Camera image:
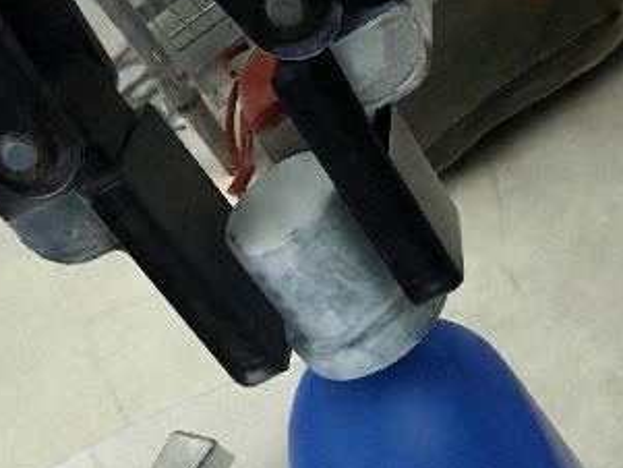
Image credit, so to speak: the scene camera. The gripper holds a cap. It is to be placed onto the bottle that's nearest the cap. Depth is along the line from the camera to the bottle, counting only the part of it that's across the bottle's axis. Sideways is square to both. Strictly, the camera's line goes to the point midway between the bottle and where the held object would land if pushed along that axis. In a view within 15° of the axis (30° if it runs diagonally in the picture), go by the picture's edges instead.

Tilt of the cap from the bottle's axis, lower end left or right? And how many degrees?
right, 4°

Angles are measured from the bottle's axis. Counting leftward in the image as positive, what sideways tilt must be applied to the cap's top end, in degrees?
-4°

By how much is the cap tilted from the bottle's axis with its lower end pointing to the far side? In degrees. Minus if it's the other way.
-2

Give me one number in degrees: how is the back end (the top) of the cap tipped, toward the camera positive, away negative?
-2°

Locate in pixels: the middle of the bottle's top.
(351, 369)

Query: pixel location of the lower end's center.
(376, 310)

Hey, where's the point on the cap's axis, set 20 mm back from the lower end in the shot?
(299, 221)

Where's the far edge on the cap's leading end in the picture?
(346, 273)

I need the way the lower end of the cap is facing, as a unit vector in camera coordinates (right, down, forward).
[0.49, 0.63, 0.60]

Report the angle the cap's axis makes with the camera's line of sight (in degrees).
54°

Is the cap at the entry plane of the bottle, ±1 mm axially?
no

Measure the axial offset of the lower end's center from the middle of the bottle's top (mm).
5.8 mm

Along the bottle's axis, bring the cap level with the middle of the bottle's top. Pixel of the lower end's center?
(395, 335)
